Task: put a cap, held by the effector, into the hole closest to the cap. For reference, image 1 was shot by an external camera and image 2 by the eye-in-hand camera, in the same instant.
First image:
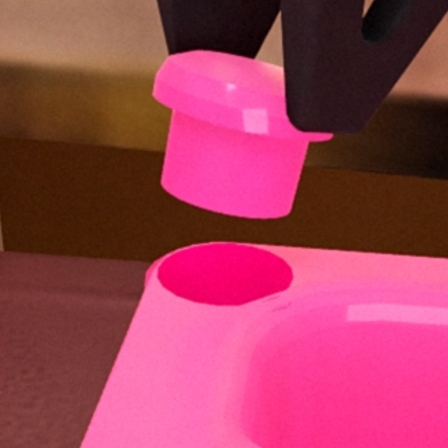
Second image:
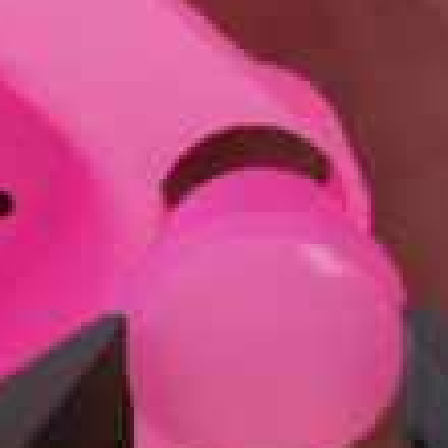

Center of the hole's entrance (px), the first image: (225, 273)
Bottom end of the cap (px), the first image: (226, 194)
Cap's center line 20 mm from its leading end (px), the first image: (252, 76)
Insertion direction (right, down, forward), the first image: [-0.08, 0.88, 0.46]
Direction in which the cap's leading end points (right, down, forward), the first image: [-0.24, 0.91, 0.33]
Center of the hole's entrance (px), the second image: (252, 223)
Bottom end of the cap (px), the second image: (258, 259)
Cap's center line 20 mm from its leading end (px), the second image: (265, 358)
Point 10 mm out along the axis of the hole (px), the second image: (255, 247)
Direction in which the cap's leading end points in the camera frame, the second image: [-0.06, -0.38, 0.92]
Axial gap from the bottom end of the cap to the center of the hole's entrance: 15.0 mm
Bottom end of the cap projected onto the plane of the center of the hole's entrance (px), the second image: (253, 221)
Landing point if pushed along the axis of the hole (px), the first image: (224, 273)
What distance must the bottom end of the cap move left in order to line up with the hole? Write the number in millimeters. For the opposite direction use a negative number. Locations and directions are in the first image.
-0.2
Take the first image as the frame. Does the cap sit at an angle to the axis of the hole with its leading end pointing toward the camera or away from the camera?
Toward
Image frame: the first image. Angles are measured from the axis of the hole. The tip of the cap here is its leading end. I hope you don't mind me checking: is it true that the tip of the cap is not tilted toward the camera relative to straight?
No
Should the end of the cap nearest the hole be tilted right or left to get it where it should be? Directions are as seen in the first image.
right
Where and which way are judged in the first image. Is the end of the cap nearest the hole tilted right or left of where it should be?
left
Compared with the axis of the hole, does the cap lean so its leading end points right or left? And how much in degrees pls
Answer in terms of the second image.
Right, 2.0°
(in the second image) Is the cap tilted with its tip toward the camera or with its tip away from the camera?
It's tilted 12.2° with its tip toward the camera.
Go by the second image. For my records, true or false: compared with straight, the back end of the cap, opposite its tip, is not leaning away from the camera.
False
